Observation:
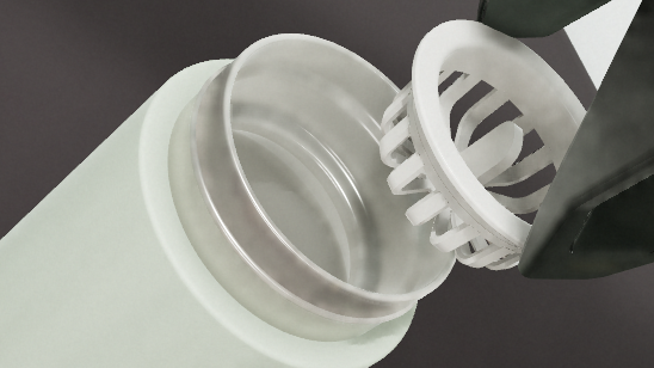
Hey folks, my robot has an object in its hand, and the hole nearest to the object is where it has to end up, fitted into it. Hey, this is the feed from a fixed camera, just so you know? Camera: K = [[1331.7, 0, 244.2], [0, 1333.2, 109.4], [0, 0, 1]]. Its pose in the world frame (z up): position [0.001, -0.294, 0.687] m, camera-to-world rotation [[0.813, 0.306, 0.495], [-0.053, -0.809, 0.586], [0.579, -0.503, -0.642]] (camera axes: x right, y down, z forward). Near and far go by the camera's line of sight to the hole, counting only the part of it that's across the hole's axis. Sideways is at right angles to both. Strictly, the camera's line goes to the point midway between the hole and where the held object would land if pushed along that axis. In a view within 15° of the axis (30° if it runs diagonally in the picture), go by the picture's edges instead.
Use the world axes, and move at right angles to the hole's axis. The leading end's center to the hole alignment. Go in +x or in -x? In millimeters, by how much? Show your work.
Move down in the image ≈ -12.6 mm, along [0.67, -0.74, 0.00]
Move away from the camera ≈ -5.0 mm, along [0.74, 0.67, 0.00]
x: -12.6 × 0.67 + -5.0 × 0.74 = -12.1 mm
=> -x, 12.1 mm
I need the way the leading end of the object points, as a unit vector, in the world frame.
[0.00, 0.00, -1.00]
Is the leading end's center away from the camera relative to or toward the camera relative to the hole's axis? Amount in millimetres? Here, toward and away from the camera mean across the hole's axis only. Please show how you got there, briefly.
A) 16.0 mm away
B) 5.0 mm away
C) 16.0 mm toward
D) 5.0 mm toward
Leading end at (446, 185), hole at (349, 160)
Gap along the axis ≈ 9.3 mm
Pushed straight in, it lands at (409, 211)
Its miss has a component of 18.2 px away from the camera
Scale that way ≈ 3.66 px/mm
Offset = 18.2 / 3.66 = 5.0 mm
=> B
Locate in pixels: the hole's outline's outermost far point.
(417, 114)
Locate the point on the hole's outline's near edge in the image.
(268, 214)
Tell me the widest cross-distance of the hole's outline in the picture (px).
291 px
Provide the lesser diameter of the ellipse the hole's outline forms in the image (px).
177 px
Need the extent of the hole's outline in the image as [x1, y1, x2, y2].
[231, 38, 456, 293]
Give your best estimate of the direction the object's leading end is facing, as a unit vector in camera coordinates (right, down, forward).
[-0.58, 0.50, 0.64]
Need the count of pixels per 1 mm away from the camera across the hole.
3.7
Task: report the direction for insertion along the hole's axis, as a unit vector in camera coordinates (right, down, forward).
[-0.58, 0.50, 0.64]
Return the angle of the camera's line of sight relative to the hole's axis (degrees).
52 degrees
